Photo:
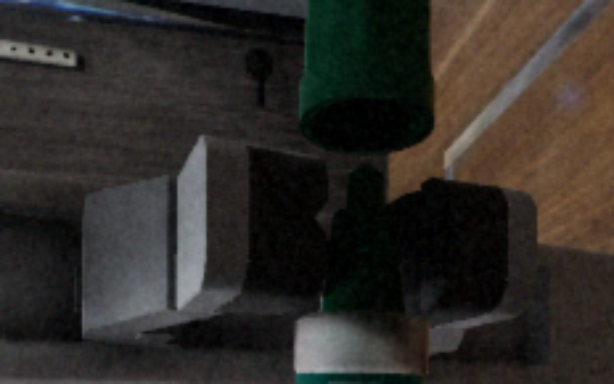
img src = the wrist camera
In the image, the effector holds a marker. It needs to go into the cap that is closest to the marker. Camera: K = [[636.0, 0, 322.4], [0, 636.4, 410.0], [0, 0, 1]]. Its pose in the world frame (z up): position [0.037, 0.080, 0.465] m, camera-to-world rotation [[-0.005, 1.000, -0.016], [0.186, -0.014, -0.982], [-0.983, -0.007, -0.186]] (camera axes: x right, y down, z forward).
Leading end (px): [365, 159]
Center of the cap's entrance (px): [366, 127]
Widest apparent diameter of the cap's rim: 114 px
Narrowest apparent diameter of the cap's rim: 53 px
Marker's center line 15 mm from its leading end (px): [363, 279]
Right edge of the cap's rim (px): [424, 126]
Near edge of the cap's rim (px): [367, 98]
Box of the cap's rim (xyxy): [309, 98, 424, 151]
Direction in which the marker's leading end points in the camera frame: [0.02, -1.00, -0.02]
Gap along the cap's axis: 5.7 mm
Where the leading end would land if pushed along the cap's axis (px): [366, 115]
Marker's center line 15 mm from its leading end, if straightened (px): [364, 278]

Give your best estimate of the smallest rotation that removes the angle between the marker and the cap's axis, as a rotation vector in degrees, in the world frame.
[0, 0, 2]

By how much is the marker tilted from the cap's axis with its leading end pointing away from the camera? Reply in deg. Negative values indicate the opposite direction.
-2

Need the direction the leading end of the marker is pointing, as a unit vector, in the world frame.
[-1.00, 0.03, -0.01]

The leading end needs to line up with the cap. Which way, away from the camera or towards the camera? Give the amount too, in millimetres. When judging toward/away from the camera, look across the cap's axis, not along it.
3.3 mm away

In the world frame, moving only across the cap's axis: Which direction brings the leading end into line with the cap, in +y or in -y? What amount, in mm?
3.2 mm -y

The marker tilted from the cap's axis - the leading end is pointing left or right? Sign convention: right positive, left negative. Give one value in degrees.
+1

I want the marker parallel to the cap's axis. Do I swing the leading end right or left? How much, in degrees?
1° left
